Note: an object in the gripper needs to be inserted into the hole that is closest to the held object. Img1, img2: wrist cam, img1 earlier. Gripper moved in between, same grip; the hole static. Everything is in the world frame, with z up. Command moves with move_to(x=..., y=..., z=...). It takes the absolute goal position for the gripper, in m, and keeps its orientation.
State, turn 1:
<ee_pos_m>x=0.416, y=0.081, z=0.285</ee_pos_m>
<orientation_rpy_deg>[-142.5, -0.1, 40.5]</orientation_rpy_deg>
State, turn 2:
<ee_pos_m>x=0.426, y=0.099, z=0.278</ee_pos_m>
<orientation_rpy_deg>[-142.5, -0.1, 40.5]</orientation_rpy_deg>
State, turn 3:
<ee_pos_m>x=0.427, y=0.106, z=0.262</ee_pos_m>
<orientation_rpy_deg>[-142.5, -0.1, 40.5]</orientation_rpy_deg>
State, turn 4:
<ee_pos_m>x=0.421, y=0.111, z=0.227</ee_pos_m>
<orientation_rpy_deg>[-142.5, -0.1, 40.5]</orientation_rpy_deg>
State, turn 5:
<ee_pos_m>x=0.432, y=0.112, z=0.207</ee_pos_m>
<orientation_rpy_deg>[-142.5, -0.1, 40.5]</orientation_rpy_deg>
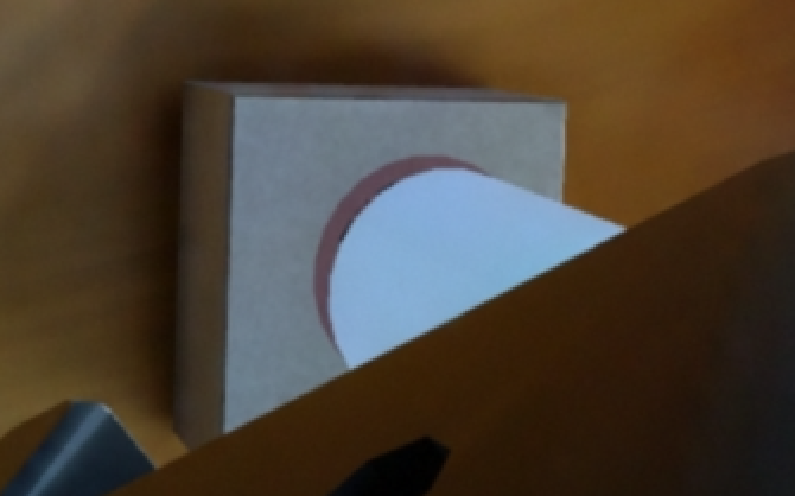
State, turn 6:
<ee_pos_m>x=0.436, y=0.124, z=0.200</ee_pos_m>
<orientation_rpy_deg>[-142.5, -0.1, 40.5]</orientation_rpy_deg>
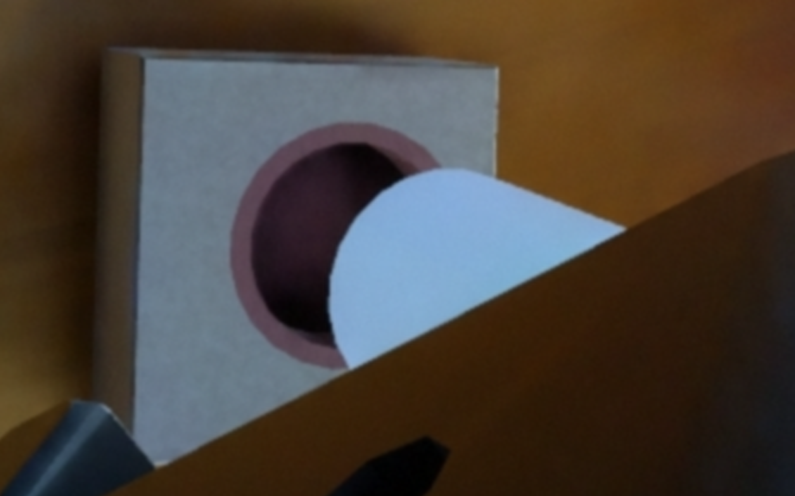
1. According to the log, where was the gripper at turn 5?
x=0.432, y=0.112, z=0.207

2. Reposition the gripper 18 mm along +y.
move_to(x=0.436, y=0.142, z=0.200)

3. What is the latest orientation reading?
[-142.5, -0.1, 40.5]
